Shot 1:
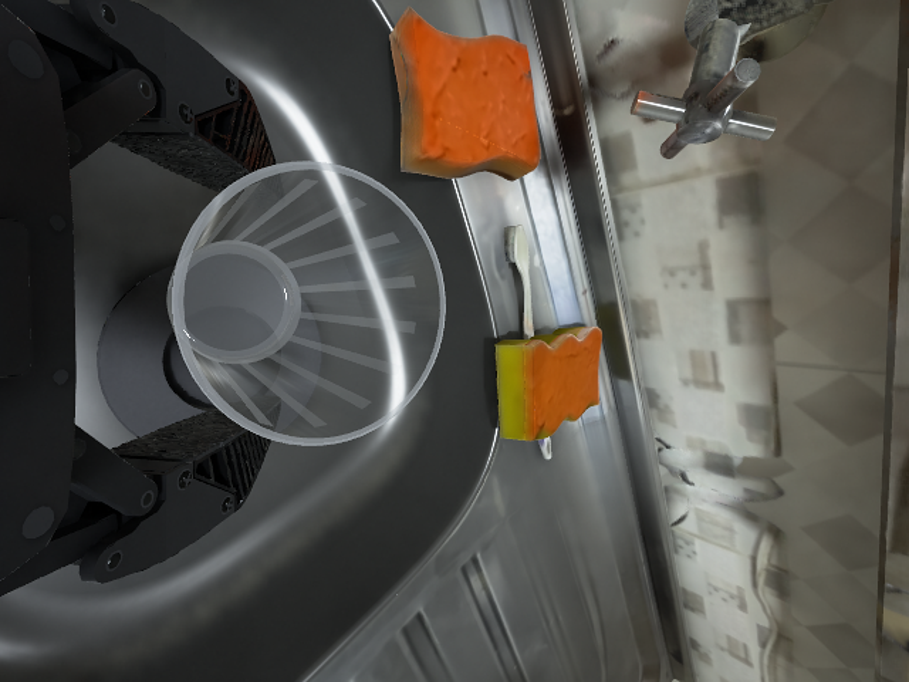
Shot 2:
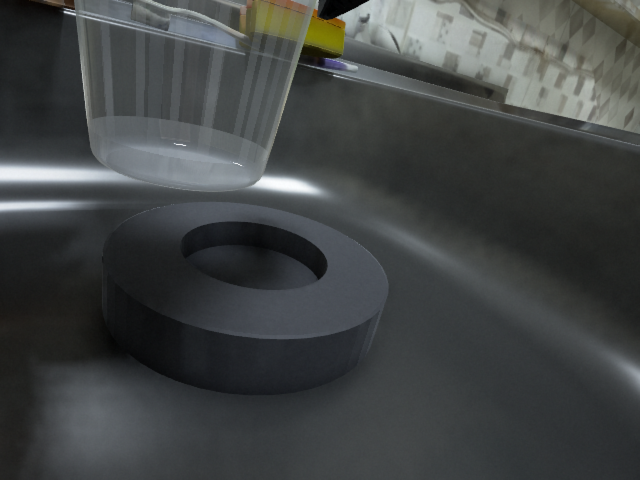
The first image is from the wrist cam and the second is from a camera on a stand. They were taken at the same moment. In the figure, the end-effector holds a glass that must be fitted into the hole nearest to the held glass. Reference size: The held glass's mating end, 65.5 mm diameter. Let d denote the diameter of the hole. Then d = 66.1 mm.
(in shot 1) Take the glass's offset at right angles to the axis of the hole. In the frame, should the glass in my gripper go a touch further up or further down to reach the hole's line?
down
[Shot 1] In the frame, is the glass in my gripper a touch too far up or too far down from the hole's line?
up
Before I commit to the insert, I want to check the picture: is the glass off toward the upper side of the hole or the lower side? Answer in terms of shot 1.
It's off toward the upper side in the picture.
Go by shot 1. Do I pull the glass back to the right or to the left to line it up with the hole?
right
